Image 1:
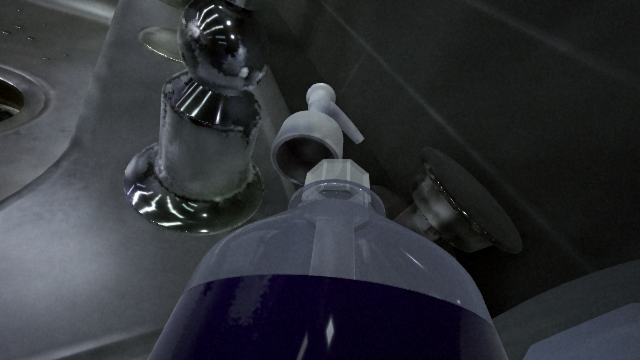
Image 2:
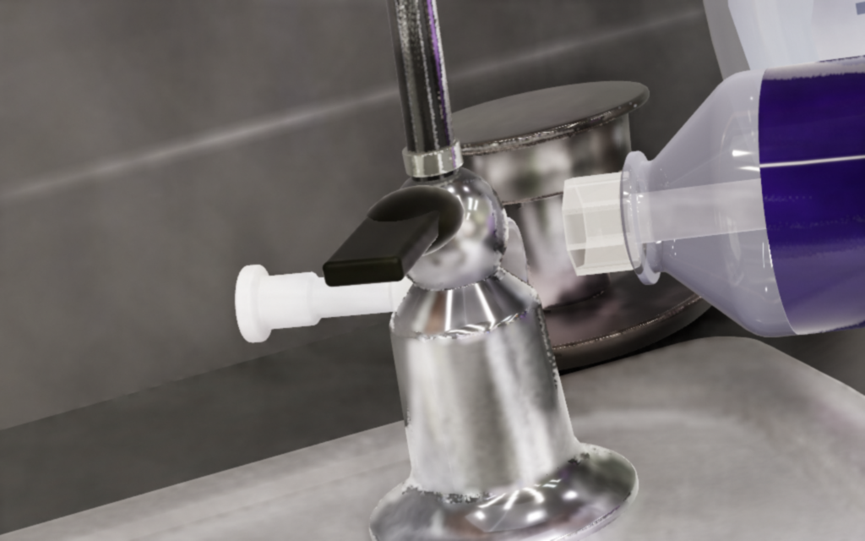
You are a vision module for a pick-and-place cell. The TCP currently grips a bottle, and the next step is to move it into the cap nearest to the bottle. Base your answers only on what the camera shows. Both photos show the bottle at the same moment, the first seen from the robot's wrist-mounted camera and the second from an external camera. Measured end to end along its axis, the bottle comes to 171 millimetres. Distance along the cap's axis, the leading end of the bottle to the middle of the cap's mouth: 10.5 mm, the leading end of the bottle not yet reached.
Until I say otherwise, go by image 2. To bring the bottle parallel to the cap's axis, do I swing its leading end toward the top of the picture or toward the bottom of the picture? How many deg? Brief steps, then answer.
Leading end at [575, 226]
30 mm back along its center line: [738, 207]
If it were straight, that would be at [739, 215]
The difference has a component of 7.5 px toward the top of the picture
At about 5.64 px/mm, that's 7.5 / 5.64 = 1.3 mm
Its rear end leans asin(1.3 / 30) = 2° that way, so its leading end points toward the bottom of the picture
Answer: up, 2°
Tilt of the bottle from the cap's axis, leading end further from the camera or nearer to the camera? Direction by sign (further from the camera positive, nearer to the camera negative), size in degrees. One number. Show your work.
If it were straight, the bottle would be seen about 78° from end-on
It's seen about 76° from end-on
Its rear end leans 78 - 76 = 2° nearer to the camera, so its leading end points further from the camera
Answer: 2
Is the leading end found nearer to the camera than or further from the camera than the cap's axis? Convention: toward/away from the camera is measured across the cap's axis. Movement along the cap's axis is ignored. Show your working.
Image 2: leading end at [575, 226], cap at [514, 283]
Image 1: leading end at [337, 182], cap at [305, 162]
Let g be the gap along the axis, d the offset away from image 2's camera, and s the offset downward in image 2
s ≈ -9.5 mm
In image 2 it looks 11.7 mm out along the axis: 0.97 g + 0.24 d = 11.7
In image 1 it looks 10.5 mm across the axis (right is positive): 0.85 d - 0.52 s = 10.5
Solving: g = 10.4 mm, d = 6.5 mm
Answer: further
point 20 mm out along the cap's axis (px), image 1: [293, 209]
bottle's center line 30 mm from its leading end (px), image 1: [330, 288]
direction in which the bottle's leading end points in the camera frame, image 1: [0.10, -0.67, 0.74]
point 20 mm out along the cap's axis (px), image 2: [623, 276]
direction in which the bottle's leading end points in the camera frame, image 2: [-0.95, 0.11, 0.28]
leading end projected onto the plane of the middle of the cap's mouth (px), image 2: [519, 230]
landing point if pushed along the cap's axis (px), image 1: [339, 159]
